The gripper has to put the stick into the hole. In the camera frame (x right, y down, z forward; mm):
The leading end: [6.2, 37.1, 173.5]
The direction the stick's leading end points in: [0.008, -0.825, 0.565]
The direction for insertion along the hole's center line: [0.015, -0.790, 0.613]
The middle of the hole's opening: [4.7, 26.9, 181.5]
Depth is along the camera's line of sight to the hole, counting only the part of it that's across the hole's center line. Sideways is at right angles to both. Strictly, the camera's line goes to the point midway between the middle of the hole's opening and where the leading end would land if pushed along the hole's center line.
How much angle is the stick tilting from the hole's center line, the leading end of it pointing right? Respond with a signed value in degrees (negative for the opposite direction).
0
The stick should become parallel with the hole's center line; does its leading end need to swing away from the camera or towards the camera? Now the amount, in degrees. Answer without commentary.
3° away
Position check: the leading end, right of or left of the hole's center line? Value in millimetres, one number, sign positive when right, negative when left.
2
